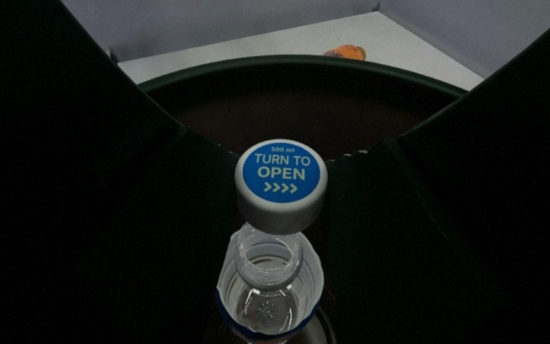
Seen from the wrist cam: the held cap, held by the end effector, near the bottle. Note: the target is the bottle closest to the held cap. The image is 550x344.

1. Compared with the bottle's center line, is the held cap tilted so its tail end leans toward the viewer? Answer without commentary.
No

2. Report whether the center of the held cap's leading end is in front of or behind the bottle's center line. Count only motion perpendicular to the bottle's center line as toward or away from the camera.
Behind

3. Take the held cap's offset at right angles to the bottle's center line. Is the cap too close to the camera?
No.

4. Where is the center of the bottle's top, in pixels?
(269, 240)

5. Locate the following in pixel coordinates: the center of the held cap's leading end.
(279, 195)

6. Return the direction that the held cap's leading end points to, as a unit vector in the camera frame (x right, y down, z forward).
[-0.02, 0.63, 0.78]

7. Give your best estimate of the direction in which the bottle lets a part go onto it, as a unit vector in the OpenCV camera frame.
[-0.03, 0.59, 0.81]

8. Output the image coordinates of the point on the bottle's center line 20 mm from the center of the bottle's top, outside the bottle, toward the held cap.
(269, 217)

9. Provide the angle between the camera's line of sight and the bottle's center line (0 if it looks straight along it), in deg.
21

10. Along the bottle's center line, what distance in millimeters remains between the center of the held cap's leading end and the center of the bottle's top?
17.5 mm

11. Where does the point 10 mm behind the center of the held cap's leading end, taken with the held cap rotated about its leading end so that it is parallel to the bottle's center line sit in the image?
(281, 180)

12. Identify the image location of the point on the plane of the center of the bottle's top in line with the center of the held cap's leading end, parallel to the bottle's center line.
(278, 217)
